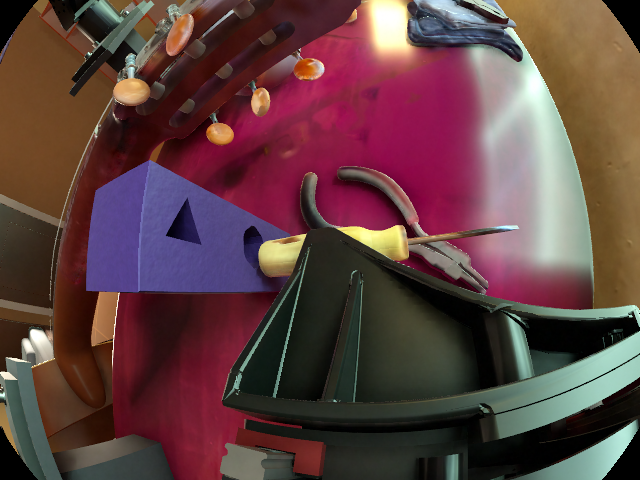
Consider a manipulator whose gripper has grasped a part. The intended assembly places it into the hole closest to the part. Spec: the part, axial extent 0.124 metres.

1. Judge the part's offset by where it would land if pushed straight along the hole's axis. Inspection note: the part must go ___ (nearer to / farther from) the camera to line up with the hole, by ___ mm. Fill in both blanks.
Nearer to, 3.8 mm

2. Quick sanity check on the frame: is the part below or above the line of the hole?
Below

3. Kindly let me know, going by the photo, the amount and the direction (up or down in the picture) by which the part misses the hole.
Down, 6.6 mm

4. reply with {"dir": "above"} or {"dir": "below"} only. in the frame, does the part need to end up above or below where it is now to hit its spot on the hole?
{"dir": "above"}
